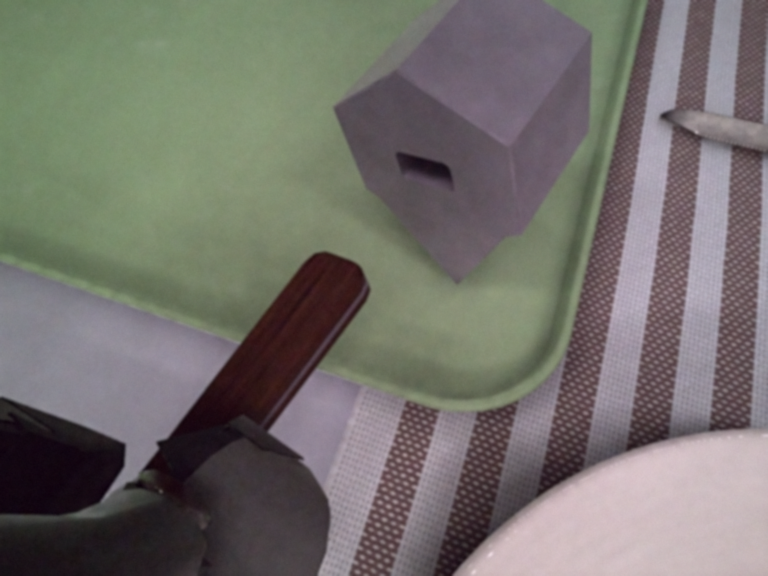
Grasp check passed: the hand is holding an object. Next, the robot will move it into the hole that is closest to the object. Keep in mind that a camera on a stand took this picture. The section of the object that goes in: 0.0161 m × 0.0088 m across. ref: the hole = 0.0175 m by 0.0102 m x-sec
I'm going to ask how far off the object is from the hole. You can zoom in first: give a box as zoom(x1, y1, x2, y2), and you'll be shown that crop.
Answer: zoom(130, 20, 600, 490)
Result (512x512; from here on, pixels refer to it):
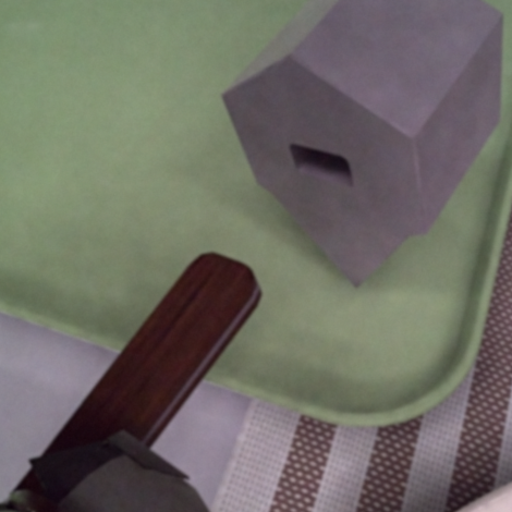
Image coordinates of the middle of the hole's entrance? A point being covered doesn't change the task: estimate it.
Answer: (321, 165)
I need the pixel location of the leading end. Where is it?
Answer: (236, 267)
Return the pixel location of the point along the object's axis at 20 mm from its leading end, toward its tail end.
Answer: (179, 342)
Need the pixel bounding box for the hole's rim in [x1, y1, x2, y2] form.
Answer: [289, 144, 353, 186]
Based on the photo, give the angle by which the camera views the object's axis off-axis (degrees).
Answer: 69
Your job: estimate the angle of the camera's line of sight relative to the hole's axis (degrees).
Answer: 57
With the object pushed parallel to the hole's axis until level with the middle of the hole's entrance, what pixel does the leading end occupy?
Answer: (330, 148)
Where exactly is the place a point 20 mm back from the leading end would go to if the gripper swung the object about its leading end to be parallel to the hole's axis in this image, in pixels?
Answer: (178, 341)
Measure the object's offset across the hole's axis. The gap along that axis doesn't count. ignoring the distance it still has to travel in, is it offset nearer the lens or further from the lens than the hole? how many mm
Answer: nearer the lens, 8 mm
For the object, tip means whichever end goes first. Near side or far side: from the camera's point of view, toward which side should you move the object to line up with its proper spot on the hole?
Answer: Far side
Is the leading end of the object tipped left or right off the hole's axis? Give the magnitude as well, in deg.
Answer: 1° left
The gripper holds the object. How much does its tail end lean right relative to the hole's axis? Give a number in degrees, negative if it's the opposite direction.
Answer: 1
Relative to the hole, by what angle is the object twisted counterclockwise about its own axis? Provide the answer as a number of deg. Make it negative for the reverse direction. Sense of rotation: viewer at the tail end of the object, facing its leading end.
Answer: 0
